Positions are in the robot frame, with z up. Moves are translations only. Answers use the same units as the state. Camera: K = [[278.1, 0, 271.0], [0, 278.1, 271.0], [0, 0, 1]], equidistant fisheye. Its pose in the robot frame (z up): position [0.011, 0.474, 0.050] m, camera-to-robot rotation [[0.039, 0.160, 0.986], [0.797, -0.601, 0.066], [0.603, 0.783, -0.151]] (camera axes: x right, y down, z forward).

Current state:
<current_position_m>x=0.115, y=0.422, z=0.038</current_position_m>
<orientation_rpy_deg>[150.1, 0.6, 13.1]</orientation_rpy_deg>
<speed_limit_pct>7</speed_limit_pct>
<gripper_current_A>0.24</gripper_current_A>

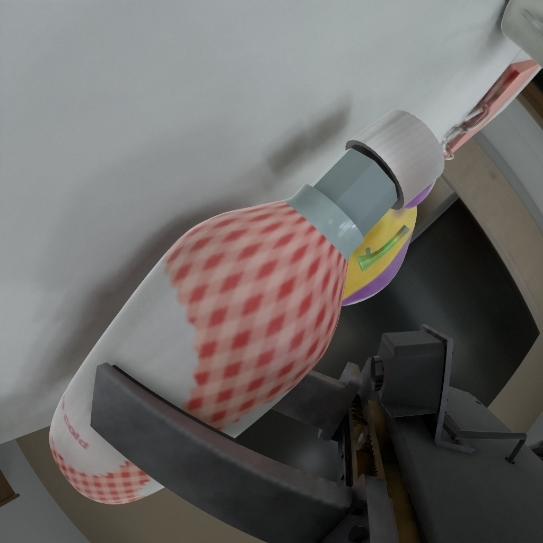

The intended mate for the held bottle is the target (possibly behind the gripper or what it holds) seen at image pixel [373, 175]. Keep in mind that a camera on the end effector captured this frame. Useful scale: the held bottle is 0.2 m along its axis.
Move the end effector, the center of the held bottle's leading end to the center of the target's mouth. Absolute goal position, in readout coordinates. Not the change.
x=0.118, y=0.425, z=0.038
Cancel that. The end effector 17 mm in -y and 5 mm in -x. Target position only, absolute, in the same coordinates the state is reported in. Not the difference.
x=0.110, y=0.405, z=0.038
